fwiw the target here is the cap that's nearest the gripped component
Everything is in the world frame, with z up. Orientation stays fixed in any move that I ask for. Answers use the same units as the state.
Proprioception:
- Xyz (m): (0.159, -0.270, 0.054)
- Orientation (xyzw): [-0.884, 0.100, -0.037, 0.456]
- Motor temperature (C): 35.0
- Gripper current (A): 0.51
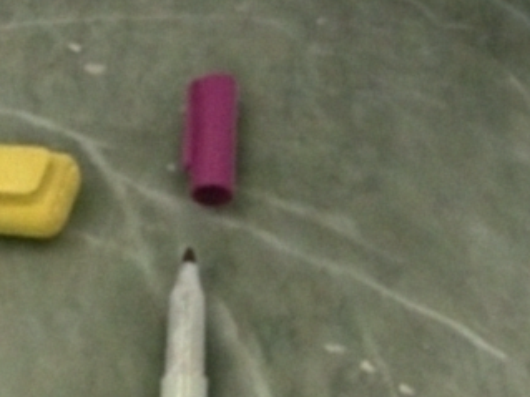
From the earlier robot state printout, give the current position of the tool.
(0.159, -0.270, 0.054)

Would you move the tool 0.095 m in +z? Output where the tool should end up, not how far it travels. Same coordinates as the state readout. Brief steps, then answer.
Now at (0.159, -0.270, 0.054)
Move by (0.000, 0.000, 0.095)
x: 0.159 + 0.000 = 0.159
y: -0.270 + 0.000 = -0.270
z: 0.054 + 0.095 = 0.149
So: (0.159, -0.270, 0.149)
